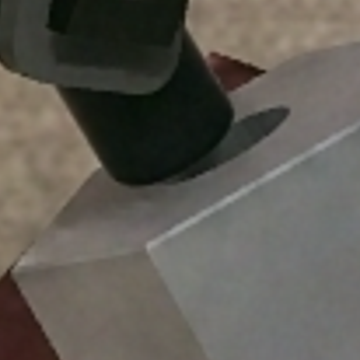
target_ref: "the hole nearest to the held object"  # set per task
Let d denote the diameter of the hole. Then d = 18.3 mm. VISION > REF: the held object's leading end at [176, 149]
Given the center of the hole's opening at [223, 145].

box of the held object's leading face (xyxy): [114, 106, 238, 192]
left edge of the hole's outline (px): [157, 182]
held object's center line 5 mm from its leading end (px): [156, 116]
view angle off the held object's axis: 68 degrees
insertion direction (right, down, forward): [0.50, 0.86, 0.11]
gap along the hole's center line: 2.4 mm
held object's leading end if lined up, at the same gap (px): [213, 128]
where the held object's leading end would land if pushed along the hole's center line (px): [186, 166]

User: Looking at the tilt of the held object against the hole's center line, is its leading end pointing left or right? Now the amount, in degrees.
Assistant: right, 1 degree

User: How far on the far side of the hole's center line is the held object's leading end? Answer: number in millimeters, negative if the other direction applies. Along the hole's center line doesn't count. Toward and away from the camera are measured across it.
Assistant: +0.3

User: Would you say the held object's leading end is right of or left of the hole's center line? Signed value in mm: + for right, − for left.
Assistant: -5.2

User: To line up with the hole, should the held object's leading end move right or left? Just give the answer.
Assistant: right

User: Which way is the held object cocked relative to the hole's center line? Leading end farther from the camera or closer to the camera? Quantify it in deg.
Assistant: farther, 10 degrees

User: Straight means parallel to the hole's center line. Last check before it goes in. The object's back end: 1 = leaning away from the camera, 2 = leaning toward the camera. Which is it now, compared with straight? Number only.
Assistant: 2
